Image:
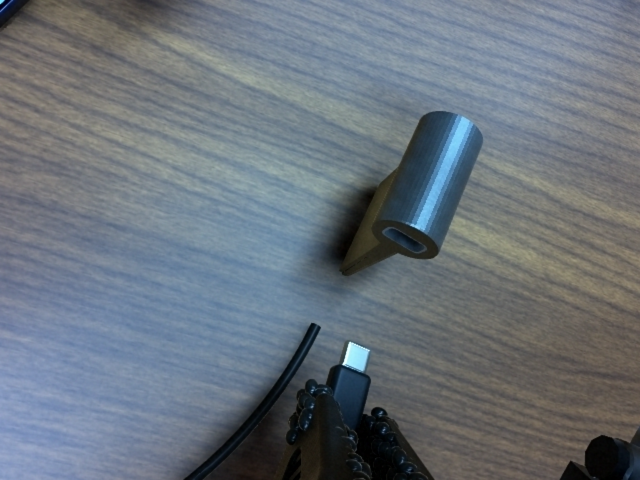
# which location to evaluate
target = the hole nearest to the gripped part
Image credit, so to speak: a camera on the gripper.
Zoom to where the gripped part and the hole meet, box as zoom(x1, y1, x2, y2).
zoom(220, 150, 480, 410)
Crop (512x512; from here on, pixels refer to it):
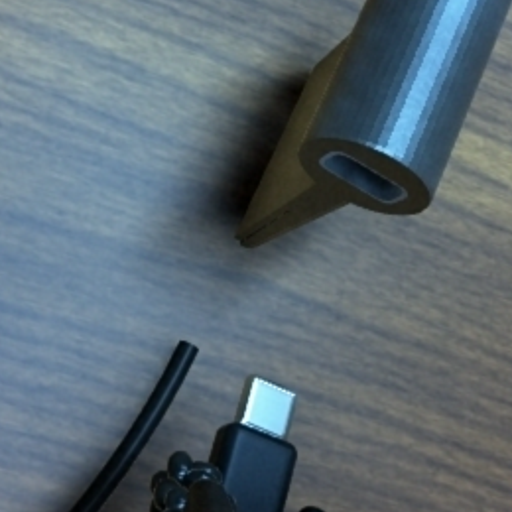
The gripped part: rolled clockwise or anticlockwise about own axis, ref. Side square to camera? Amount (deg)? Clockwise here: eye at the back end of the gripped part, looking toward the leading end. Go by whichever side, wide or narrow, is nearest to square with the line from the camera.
Clockwise, 22 degrees
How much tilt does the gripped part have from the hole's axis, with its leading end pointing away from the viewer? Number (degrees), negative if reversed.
2
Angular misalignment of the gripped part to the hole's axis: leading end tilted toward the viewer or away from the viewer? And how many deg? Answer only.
Away, 2 degrees
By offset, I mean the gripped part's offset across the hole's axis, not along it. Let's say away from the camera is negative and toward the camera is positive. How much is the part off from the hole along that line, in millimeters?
-1.8 mm
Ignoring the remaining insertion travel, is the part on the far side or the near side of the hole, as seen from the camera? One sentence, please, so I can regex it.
It is on the far side.
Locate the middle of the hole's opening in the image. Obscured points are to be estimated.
(363, 177)
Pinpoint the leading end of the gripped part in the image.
(273, 382)
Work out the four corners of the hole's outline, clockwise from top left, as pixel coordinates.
(319, 164), (339, 151), (407, 192), (385, 203)
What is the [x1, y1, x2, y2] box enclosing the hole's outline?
[319, 151, 407, 203]
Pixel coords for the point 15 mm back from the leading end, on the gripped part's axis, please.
(245, 486)
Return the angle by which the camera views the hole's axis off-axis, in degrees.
65 degrees
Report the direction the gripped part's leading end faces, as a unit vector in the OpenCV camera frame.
[0.28, -0.86, 0.42]
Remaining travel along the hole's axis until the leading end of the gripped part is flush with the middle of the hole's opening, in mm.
33.7 mm
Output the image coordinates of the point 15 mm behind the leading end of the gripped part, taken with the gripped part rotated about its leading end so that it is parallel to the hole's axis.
(231, 481)
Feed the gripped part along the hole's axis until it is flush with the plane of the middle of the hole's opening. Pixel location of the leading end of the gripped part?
(360, 182)
